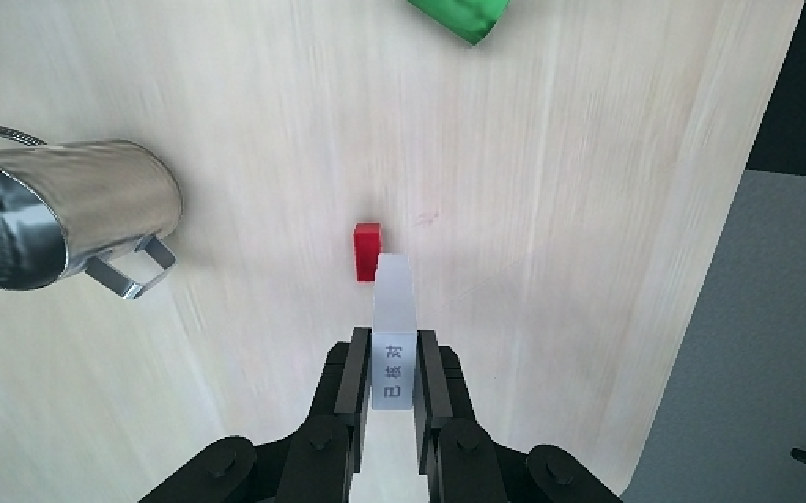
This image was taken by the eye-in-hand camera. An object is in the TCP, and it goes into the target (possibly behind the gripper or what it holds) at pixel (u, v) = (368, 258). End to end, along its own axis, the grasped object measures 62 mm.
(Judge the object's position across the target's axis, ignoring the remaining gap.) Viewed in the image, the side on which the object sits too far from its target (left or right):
Right
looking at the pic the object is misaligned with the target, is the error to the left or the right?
to the right
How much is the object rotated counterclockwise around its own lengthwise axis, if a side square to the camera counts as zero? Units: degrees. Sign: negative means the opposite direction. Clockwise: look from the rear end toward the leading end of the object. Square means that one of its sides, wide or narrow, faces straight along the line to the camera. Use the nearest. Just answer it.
-2
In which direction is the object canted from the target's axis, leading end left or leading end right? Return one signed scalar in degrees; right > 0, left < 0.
+1
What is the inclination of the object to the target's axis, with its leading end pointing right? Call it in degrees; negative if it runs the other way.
+1
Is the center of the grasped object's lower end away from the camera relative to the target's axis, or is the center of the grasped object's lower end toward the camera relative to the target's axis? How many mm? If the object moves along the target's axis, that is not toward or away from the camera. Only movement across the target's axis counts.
9.6 mm toward
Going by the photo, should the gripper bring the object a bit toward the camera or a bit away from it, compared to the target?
A bit away from the camera, 9.6 mm.
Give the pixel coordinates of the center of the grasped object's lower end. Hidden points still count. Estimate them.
[392, 284]
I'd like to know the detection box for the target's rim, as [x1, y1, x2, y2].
[354, 233, 380, 281]
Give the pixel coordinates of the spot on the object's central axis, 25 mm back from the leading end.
[392, 311]
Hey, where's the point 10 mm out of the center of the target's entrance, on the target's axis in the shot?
[367, 264]
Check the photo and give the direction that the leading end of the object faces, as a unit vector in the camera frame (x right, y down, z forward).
[-0.03, -0.39, 0.92]
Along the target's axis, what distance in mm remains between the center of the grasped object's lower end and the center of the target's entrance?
Unclear from this far: probably 47 to 69 mm. A closer look would settle it.
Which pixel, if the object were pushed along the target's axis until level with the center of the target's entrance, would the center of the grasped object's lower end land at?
[391, 246]
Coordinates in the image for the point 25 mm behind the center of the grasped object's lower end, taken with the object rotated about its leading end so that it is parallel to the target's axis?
[393, 311]
